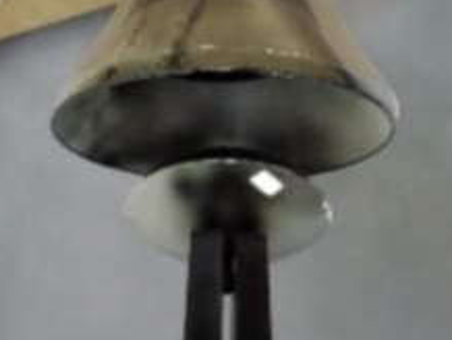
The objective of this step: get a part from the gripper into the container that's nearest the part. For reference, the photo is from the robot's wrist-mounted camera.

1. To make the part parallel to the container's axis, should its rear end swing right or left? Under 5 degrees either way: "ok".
ok
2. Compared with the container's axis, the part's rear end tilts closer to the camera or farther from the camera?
Closer
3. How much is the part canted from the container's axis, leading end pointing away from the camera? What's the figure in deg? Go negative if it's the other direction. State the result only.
18.6
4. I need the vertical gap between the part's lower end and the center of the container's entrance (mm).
10 mm
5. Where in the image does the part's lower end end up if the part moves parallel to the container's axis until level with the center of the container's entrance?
[226, 154]
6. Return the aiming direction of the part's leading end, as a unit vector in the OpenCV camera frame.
[0.05, -0.67, 0.74]
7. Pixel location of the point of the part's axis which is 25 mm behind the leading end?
[226, 292]
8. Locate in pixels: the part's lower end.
[225, 194]
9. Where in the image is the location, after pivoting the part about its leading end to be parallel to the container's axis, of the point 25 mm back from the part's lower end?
[225, 301]
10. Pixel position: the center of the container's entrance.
[221, 138]
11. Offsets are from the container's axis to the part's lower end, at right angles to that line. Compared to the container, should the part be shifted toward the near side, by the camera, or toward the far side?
Toward the near side, 13 mm.
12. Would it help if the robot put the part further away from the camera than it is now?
No
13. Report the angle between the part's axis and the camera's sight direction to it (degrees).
58.3 degrees
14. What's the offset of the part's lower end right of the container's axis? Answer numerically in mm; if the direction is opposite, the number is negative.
1
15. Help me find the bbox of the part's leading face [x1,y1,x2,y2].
[140, 141, 313, 236]
